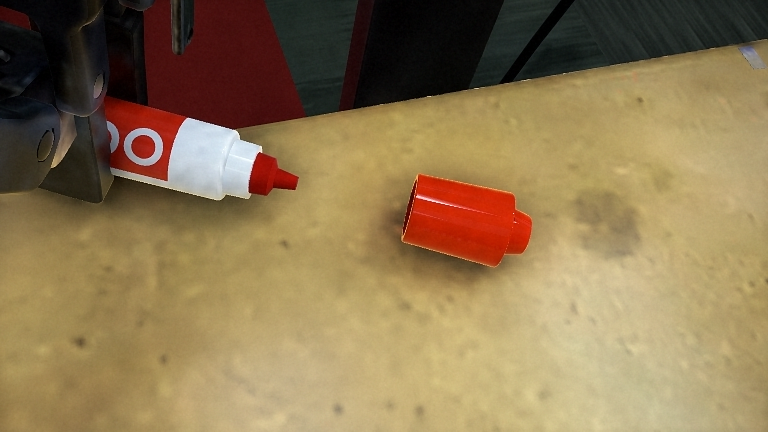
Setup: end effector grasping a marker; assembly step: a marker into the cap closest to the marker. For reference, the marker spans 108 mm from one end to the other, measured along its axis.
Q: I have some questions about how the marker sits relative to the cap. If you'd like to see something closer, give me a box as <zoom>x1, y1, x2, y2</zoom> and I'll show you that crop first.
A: <zoom>80, 0, 480, 400</zoom>
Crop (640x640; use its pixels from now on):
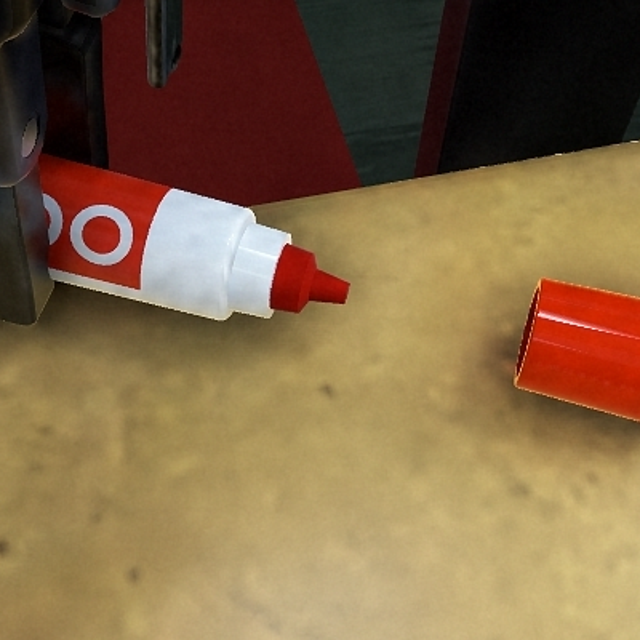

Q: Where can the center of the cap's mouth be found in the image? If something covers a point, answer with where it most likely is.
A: [527, 332]

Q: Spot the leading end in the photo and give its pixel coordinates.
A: [347, 293]

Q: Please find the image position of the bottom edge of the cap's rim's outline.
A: [516, 377]

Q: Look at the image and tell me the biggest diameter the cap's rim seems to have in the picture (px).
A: 92 px

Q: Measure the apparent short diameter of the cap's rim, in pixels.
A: 7 px

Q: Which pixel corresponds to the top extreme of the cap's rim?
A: [538, 286]

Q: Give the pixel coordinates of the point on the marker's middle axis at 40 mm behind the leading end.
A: [73, 223]

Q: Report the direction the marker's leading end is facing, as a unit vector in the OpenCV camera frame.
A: [0.97, 0.25, 0.04]

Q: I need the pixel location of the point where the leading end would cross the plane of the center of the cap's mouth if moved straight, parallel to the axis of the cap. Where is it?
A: [527, 337]

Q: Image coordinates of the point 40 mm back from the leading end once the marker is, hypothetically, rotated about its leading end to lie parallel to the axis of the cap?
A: [73, 227]

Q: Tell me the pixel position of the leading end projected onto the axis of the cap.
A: [349, 289]

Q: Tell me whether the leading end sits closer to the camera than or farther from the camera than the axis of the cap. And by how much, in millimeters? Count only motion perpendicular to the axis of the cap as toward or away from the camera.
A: Unclear from this view: probably between 4.0 mm closer and 10.0 mm farther. A closer look or another angle would help.

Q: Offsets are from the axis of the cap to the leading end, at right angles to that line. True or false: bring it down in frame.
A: False

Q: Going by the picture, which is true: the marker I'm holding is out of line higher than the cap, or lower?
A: lower
